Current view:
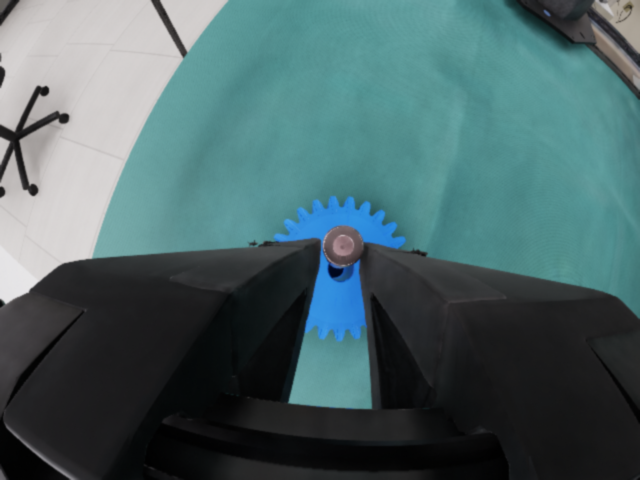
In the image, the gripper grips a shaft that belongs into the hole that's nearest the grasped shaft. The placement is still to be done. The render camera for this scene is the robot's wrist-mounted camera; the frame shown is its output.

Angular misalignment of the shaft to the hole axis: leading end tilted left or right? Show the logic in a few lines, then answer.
Leading end at (339, 255)
50 mm back along its center line: (343, 245)
If it were straight, that would be at (357, 248)
The difference has a component of 14.0 px left
At about 3.48 px/mm, that's 14.0 / 3.48 = 4.0 mm
Its back end leans asin(4.0 / 50) = 5° that way, so its leading end points right
=> Right

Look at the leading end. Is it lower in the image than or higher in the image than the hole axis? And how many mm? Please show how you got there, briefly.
Leading end at (339, 255), hole at (341, 268)
Gap along the axis ≈ 26.6 mm
Pushed straight in, it lands at (334, 256)
Its miss has a component of 11.7 px toward the top of the picture
Scale that way ≈ 1.84 px/mm
Offset = 11.7 / 1.84 = 6.4 mm
=> Higher, 6.4 mm

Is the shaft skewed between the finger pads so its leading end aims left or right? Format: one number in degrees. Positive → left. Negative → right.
2

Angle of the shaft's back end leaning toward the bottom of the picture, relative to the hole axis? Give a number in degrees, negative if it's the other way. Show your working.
Leading end at (339, 255)
50 mm back along its center line: (343, 245)
If it were straight, that would be at (357, 248)
The difference has a component of 3.0 px toward the top of the picture
At about 3.52 px/mm, that's 3.0 / 3.52 = 0.9 mm
Its back end leans asin(0.9 / 50) = 1° that way, so its leading end points toward the bottom of the picture
=> -1

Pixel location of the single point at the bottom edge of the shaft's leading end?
(339, 268)

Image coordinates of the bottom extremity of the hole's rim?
(341, 281)

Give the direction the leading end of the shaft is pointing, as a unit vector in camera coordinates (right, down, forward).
[0.04, 0.10, 0.99]
